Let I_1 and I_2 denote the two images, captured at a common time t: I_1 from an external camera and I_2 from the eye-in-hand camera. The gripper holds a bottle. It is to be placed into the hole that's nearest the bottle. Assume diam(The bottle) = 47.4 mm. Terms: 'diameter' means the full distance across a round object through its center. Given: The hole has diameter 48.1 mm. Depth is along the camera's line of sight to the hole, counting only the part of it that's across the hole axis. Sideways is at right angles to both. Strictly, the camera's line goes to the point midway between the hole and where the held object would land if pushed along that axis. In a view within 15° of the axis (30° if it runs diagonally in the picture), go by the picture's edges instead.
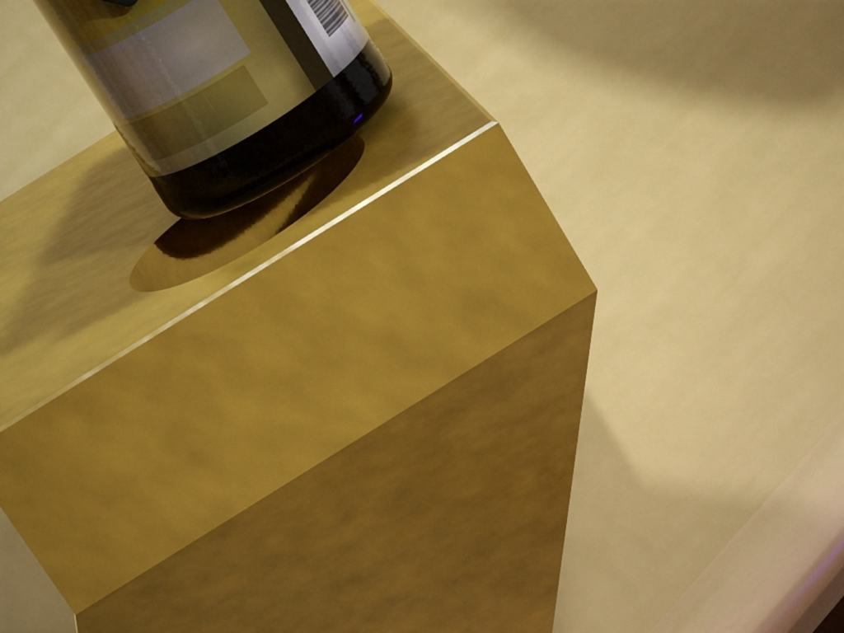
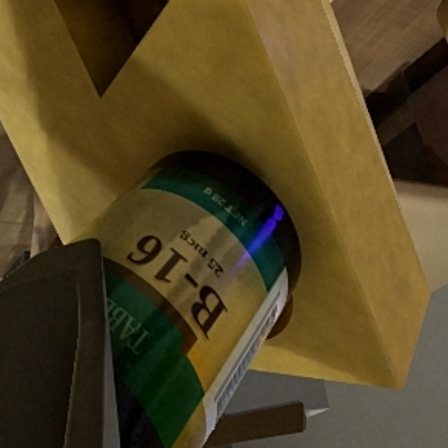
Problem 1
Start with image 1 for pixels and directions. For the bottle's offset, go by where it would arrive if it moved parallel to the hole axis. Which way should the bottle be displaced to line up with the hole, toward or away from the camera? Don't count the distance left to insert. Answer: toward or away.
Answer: toward
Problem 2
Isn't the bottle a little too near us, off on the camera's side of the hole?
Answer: No
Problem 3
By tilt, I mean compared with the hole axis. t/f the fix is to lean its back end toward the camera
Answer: true
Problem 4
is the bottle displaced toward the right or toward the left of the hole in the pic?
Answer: toward the right
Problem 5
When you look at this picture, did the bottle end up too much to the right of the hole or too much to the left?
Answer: right
